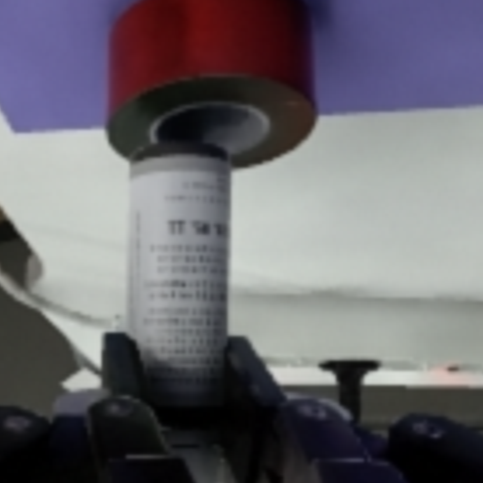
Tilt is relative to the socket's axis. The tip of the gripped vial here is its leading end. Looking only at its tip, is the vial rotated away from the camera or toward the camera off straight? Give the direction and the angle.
Toward the camera, 10°
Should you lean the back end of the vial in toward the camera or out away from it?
toward
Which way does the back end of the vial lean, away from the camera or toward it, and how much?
Away from the camera, 10 degrees.
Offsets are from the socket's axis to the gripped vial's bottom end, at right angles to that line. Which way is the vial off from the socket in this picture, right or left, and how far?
Left, 6.8 mm
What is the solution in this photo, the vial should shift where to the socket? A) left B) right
B
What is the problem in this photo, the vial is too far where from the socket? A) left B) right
A
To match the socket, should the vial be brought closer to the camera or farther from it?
Farther
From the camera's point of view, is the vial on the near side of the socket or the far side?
The near side.
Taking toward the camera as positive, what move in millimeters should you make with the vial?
-11.4 mm
